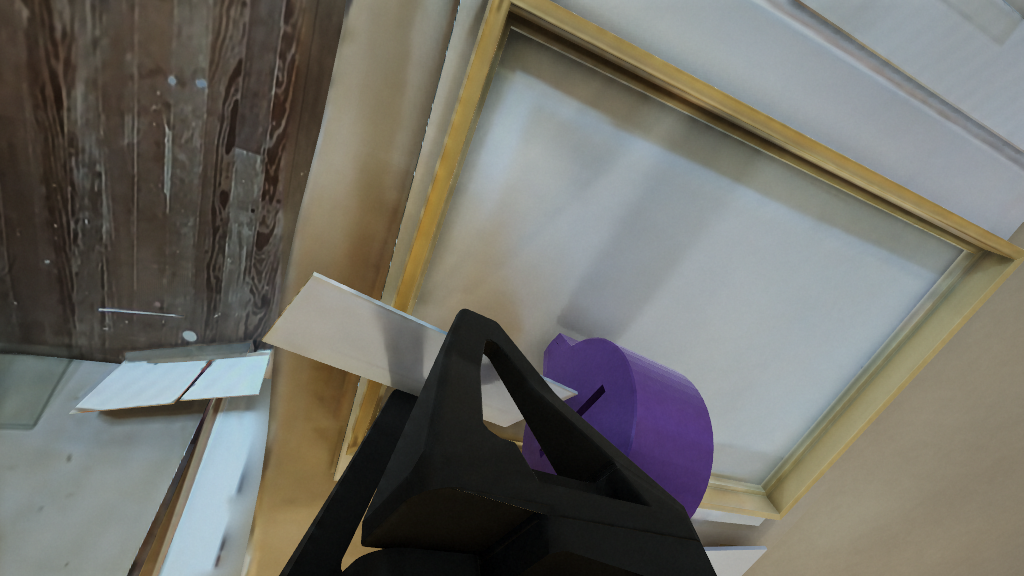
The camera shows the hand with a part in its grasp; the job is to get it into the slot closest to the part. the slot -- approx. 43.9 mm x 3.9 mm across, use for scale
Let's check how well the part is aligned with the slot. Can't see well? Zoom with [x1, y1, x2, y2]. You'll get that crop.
[210, 36, 750, 576]
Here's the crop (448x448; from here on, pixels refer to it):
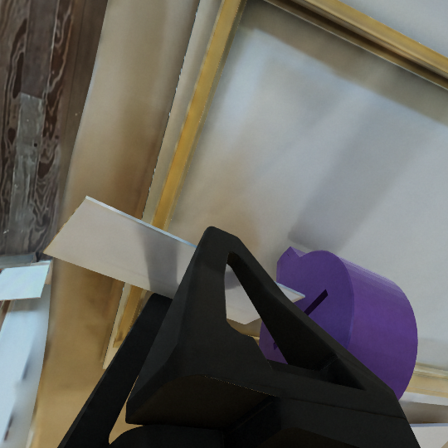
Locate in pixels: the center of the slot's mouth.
[298, 321]
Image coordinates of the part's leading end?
[273, 311]
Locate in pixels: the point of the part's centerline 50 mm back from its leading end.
[180, 274]
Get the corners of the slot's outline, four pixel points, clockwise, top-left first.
[325, 288], [328, 295], [274, 350], [272, 343]
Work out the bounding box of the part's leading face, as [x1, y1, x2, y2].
[245, 295, 306, 324]
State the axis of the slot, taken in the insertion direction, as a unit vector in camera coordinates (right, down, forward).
[0.85, 0.39, 0.35]
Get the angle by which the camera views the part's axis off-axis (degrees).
51 degrees
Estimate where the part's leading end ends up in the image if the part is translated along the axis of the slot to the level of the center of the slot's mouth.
[298, 319]
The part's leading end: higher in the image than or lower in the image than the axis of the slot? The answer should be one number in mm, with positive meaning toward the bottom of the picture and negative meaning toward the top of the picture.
-0.5
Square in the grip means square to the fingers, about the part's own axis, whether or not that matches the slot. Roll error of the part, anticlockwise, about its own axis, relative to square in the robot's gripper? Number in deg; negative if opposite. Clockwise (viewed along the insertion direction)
-16
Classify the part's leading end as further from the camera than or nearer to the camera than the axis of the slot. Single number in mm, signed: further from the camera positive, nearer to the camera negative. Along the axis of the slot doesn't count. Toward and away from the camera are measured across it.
0.7
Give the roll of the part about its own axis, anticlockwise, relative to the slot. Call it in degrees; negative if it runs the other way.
-17
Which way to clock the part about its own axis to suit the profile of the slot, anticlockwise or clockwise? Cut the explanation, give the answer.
anticlockwise
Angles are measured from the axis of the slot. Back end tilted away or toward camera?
toward
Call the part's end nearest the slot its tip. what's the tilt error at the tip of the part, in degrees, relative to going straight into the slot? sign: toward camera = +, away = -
-10°
